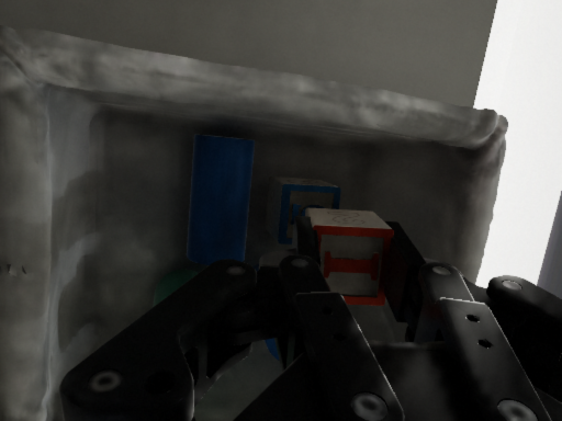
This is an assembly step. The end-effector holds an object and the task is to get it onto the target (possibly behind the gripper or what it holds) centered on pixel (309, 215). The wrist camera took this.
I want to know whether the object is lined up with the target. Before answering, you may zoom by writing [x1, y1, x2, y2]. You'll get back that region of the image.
[190, 130, 380, 320]
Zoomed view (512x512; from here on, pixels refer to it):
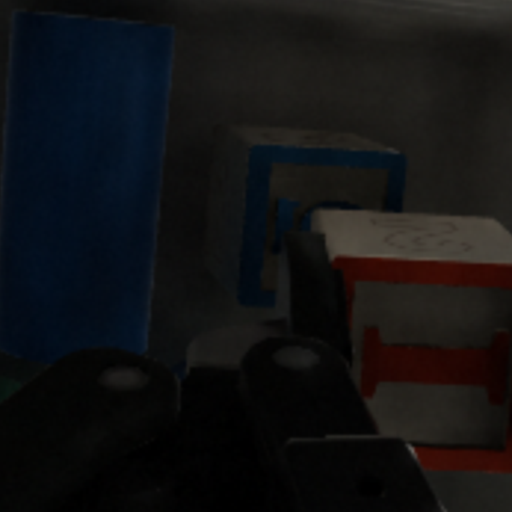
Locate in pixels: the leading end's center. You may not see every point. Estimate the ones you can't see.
x=396, y=303
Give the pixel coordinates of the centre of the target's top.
x=323, y=229
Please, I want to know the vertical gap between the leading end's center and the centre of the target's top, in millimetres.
27 mm
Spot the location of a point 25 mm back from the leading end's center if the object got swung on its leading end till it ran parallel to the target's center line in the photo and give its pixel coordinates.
x=461, y=350
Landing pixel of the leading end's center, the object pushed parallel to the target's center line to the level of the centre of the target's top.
x=343, y=265
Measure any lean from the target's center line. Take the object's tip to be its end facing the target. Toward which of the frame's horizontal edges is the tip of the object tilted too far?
Toward the top edge
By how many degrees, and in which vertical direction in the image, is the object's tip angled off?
2° up
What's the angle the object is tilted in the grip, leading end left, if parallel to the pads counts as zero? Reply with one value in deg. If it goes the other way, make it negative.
0
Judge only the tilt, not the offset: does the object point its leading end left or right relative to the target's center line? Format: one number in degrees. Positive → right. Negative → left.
12
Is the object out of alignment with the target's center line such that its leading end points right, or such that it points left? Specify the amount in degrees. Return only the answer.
Right, 12 degrees
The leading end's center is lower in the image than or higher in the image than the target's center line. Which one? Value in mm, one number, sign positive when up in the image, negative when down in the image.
-7
